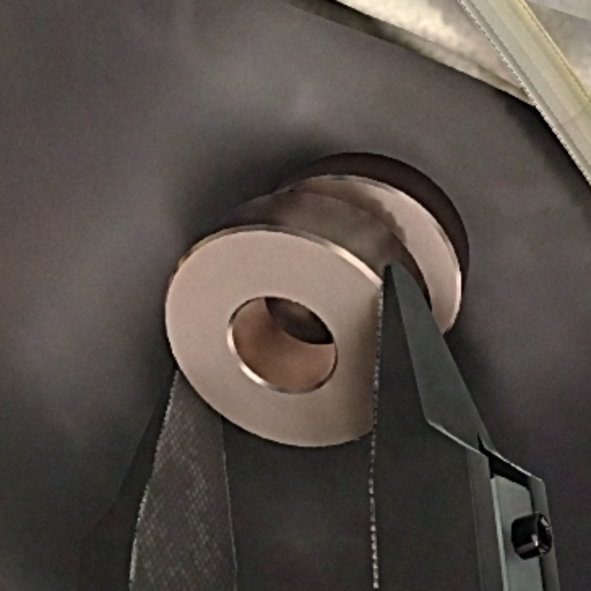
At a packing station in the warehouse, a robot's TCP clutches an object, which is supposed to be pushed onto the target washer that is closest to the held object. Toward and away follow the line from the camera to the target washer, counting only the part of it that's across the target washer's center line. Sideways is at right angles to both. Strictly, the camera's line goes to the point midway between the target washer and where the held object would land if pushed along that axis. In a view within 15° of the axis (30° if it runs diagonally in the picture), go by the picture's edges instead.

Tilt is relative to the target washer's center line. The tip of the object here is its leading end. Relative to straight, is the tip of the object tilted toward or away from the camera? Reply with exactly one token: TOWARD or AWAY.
TOWARD
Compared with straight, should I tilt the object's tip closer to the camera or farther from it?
Farther from the camera.
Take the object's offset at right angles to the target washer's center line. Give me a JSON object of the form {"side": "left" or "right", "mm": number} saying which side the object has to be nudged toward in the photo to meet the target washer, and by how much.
{"side": "right", "mm": 3.2}
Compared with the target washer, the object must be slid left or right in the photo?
Right
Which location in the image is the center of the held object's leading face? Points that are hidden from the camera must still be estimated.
(311, 302)
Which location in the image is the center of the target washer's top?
(345, 283)
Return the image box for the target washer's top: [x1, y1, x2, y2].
[237, 175, 461, 379]
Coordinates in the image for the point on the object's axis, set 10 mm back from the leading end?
(289, 334)
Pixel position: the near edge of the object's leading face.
(365, 209)
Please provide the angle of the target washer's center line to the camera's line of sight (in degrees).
31 degrees
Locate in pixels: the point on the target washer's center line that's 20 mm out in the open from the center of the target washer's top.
(311, 341)
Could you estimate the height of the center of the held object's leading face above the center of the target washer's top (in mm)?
10.4 mm
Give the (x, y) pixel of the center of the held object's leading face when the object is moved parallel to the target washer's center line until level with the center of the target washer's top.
(328, 275)
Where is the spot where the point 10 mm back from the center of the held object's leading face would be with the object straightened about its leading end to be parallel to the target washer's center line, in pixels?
(292, 332)
